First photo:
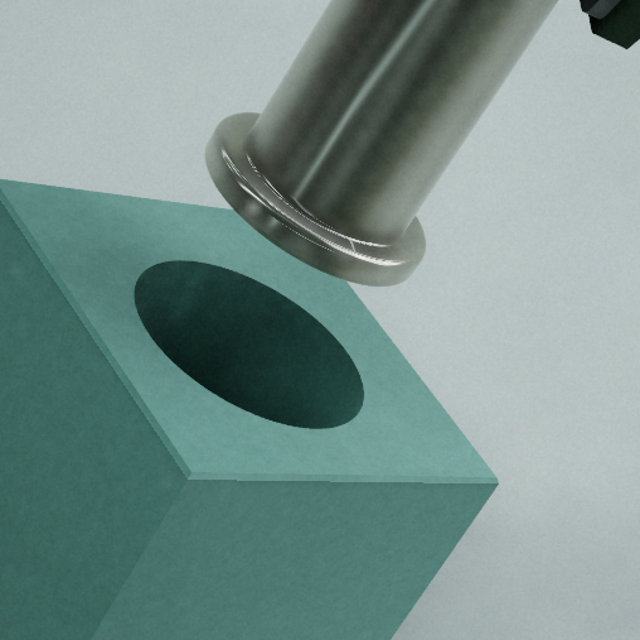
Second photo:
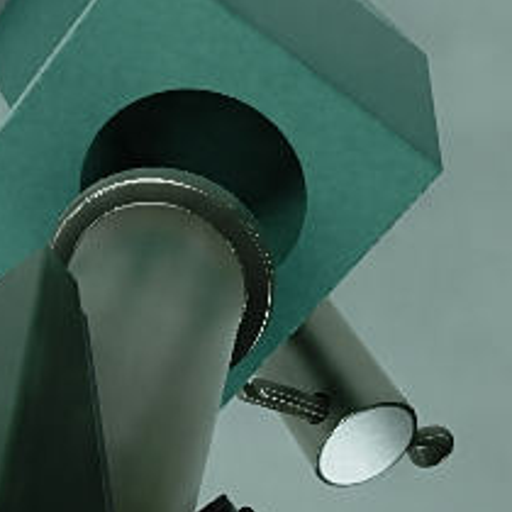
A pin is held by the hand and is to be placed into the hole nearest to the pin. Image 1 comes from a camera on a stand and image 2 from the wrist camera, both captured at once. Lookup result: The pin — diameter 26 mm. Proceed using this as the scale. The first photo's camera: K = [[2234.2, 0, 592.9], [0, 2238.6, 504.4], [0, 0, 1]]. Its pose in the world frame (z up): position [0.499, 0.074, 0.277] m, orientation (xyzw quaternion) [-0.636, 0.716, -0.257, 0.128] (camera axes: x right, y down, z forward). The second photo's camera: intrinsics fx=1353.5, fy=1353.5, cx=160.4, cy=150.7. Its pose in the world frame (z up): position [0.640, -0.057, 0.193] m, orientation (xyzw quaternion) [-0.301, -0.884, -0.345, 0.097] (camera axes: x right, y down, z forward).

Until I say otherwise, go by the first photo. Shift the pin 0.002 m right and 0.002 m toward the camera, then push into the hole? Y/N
Yes. It's already straight, so go ahead.
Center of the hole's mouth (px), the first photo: (251, 342)
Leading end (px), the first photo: (309, 211)
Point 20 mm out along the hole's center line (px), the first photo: (337, 201)
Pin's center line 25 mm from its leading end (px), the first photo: (429, 23)
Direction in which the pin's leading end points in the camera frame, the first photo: [-0.55, 0.72, 0.43]
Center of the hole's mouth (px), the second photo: (191, 197)
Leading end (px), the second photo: (161, 272)
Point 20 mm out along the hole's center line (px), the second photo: (170, 269)
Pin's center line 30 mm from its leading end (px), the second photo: (109, 411)
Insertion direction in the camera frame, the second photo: [0.14, -0.37, 0.92]
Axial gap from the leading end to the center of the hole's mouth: 0.017 m
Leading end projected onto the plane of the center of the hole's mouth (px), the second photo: (180, 212)
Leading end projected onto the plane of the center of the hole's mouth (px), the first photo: (239, 327)
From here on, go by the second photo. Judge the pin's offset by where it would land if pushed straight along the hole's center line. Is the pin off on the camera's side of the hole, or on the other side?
the other side
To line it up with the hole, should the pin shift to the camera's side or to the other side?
the camera's side
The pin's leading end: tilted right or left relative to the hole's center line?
Right
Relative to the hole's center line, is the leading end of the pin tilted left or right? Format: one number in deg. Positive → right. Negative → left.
2
